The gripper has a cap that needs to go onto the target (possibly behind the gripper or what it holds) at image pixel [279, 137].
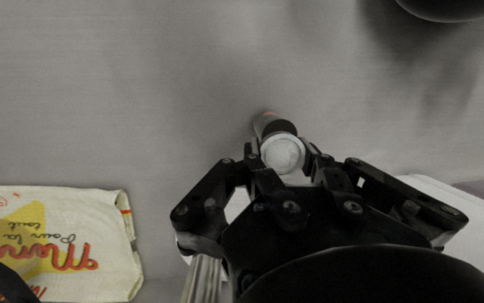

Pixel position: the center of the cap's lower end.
[279, 153]

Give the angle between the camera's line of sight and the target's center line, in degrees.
20.3°

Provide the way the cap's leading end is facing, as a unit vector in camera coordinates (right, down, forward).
[0.02, -0.27, 0.96]

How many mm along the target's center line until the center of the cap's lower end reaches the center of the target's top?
Unclear from this far: roughly 29 to 50 mm. A closer look would settle it.

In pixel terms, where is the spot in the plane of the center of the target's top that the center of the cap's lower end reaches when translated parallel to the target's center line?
[271, 142]

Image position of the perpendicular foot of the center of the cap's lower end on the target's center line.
[289, 147]

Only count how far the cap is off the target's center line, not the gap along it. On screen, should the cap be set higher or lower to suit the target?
higher

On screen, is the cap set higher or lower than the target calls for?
lower
